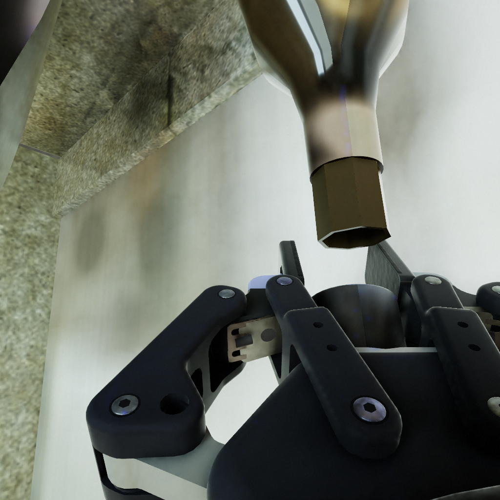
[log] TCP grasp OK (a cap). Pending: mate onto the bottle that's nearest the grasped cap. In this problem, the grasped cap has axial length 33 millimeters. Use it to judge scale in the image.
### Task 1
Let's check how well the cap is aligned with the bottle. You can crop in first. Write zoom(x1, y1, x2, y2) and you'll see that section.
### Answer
zoom(250, 170, 420, 340)
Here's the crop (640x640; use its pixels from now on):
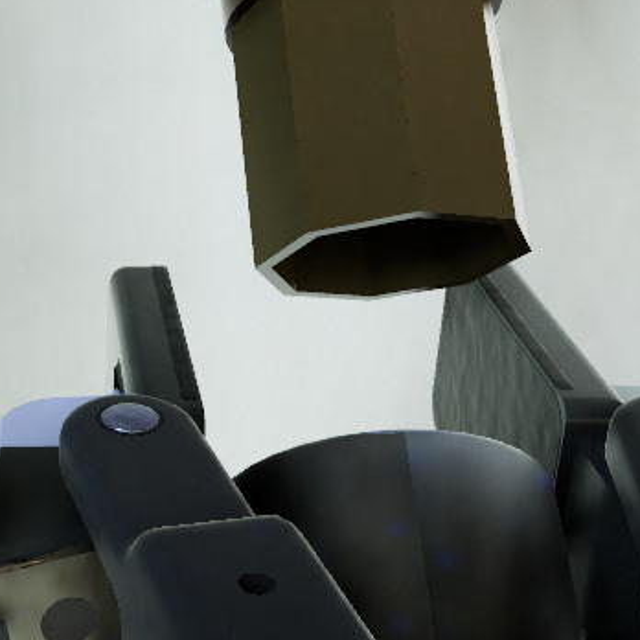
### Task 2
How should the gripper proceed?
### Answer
Tilt the cap's rear end 13 degrees away from the viewer, pivoting on its leading end. Move the cap 4.1 mm to the right and 3.8 mm toward the viewer. Then guide it straight on.
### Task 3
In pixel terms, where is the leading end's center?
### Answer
(376, 494)
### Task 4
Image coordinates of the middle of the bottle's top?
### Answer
(392, 260)
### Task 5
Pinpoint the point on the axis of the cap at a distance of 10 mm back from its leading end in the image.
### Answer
(390, 597)
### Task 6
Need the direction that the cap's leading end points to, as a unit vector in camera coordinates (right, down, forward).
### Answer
[0.01, -0.86, 0.51]
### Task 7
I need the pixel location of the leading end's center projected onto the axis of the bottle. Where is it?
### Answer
(421, 483)
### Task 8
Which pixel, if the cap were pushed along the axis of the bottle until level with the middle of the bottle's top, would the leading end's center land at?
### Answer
(350, 277)
